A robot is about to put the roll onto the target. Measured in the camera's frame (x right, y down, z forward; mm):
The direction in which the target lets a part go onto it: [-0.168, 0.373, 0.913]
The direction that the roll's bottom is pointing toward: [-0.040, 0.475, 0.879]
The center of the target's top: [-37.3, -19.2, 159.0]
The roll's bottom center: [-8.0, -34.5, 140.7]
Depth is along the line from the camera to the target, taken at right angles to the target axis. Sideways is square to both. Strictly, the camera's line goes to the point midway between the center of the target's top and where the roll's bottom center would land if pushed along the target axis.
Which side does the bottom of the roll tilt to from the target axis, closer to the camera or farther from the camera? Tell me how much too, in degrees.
Closer, 6.3°
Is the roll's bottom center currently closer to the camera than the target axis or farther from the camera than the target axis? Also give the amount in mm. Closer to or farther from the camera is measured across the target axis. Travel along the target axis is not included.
Farther, 7.1 mm
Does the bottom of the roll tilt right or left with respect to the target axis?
Right
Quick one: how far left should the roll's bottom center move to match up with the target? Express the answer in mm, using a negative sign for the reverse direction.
+25.1
